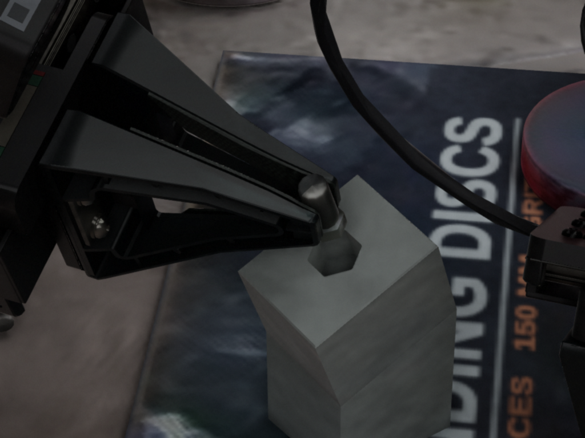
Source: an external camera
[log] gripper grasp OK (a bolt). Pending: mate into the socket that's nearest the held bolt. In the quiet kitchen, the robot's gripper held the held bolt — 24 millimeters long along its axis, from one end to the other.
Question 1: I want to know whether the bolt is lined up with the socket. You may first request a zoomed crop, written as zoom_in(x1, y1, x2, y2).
zoom_in(260, 150, 410, 300)
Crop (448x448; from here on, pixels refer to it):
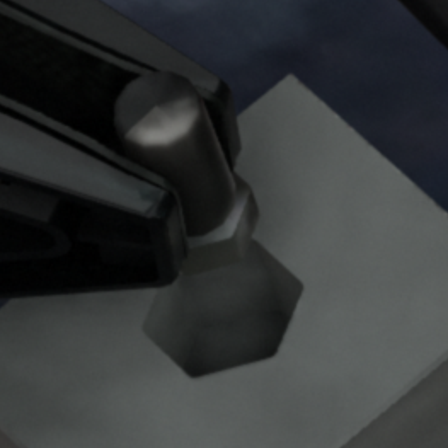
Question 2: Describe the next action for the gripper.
It's lined up and straight, so guide it straight in.
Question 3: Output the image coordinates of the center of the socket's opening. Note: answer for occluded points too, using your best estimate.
(222, 307)
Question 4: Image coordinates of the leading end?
(207, 233)
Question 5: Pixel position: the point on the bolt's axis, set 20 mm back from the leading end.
(162, 128)
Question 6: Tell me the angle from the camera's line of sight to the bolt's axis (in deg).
34.3°
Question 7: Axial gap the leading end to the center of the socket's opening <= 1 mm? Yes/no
no
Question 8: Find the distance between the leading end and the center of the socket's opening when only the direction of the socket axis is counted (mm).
14.9 mm
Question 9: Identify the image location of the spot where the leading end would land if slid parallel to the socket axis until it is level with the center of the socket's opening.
(236, 310)
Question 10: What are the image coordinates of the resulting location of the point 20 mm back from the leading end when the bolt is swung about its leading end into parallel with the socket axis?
(165, 125)
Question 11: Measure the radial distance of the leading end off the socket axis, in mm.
1.5 mm
